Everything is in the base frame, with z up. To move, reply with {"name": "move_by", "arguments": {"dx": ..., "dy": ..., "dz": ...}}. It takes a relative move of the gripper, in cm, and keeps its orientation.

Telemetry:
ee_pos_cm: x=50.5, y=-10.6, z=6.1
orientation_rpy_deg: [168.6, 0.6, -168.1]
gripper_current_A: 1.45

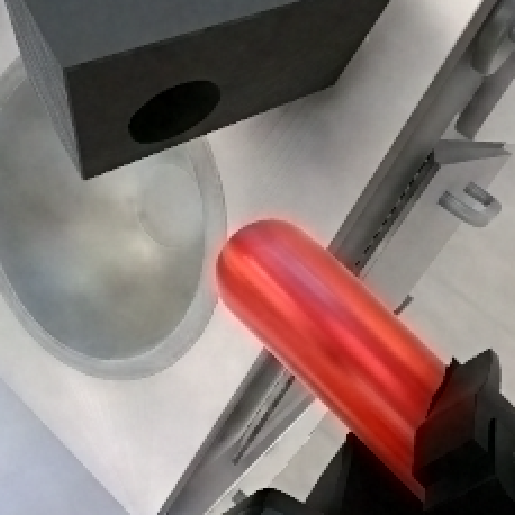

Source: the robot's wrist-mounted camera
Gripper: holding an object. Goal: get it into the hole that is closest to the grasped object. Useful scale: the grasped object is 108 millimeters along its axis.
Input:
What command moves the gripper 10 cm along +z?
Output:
{"name": "move_by", "arguments": {"dx": 0.0, "dy": 0.0, "dz": 10.0}}
